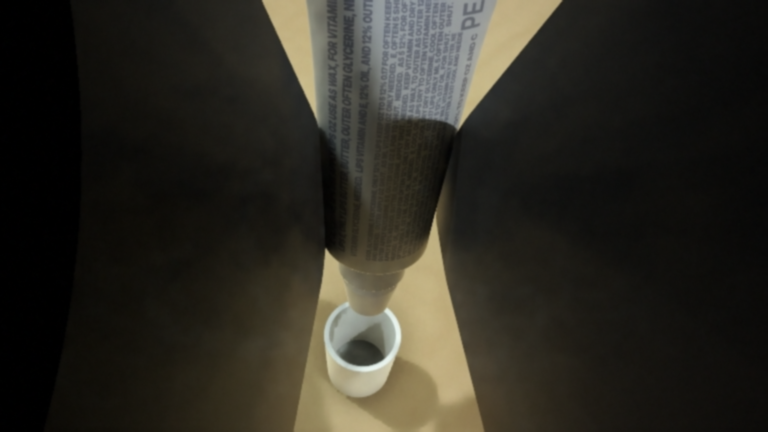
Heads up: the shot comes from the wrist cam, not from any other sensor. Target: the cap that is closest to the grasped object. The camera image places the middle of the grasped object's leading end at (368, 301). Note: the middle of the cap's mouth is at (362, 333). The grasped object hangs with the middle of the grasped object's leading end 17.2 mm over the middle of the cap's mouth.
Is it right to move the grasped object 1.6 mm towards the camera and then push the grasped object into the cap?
Not yet. That move goes the wrong way. Tilt the grasped object's rear end 12° towards the camera, pivoting on its bottom. Move the grasped object 1.6 mm away from the camera. Then push it straight in.

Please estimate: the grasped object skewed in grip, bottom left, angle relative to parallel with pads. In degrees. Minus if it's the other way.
3
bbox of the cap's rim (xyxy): [329, 304, 395, 365]
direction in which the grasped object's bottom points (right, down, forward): [-0.09, 0.73, 0.67]
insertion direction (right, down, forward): [-0.09, 0.57, 0.82]
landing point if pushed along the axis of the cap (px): (362, 341)
